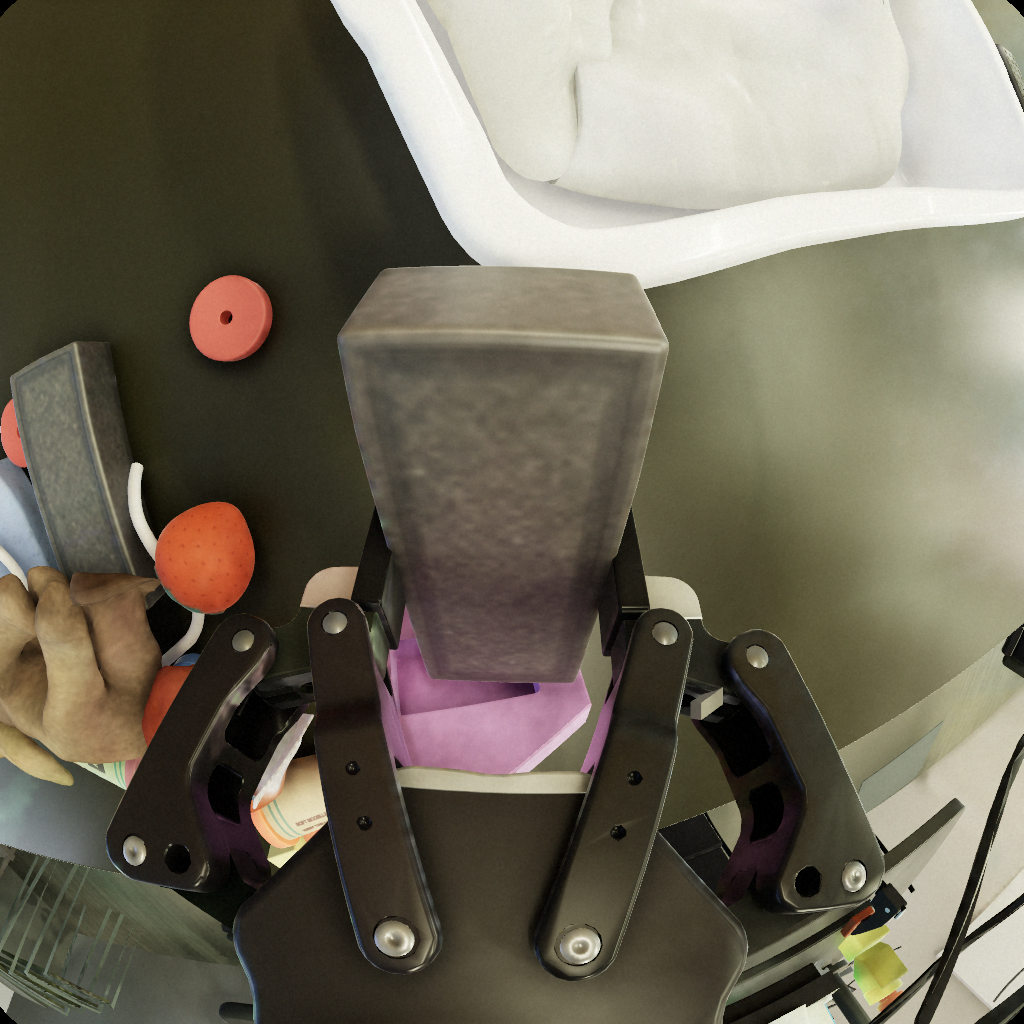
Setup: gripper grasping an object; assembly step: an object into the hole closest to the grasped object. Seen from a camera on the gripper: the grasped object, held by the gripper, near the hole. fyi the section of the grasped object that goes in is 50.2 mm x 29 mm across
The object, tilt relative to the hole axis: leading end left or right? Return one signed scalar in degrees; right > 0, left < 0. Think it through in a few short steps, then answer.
Leading end at (503, 646)
50 mm back along its center line: (503, 563)
If it were straight, that would be at (501, 554)
The difference has a component of 1.4 px right
At about 3.72 px/mm, that's 1.4 / 3.72 = 0.4 mm
Its back end leans asin(0.4 / 50) = 0° that way
Answer: 0
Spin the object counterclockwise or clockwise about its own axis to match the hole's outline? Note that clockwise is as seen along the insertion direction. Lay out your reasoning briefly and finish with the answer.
Across its leading end, its midline runs from (433, 643) to (574, 647)
Matched to the hole, that would run from (433, 657) to (571, 633)
So it's rolled about 13° clockwise
Answer: Counterclockwise
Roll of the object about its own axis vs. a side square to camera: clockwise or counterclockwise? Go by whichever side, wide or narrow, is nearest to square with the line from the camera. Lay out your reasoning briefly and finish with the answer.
Across its leading end, its midline runs from (433, 643) to (574, 647)
Square to the camera, that would run from (433, 645) to (573, 645)
So it's rolled about 2° clockwise
Answer: Clockwise
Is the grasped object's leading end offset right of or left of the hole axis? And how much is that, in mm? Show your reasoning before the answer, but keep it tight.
Leading end at (503, 646), hole at (461, 667)
Gap along the axis ≈ 11.8 mm
Pushed straight in, it lands at (503, 661)
Its miss has a component of 42.9 px right
Scale that way ≈ 2.71 px/mm
Offset = 42.9 / 2.71 = 15.8 mm
Answer: 15.8 mm right
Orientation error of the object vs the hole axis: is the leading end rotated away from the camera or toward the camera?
Away
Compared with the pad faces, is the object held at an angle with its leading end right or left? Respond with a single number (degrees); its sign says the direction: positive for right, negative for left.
0
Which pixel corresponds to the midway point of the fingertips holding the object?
(505, 500)
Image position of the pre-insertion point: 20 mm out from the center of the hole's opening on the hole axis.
(456, 640)
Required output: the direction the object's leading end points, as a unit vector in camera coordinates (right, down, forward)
[-0.02, 0.67, 0.74]
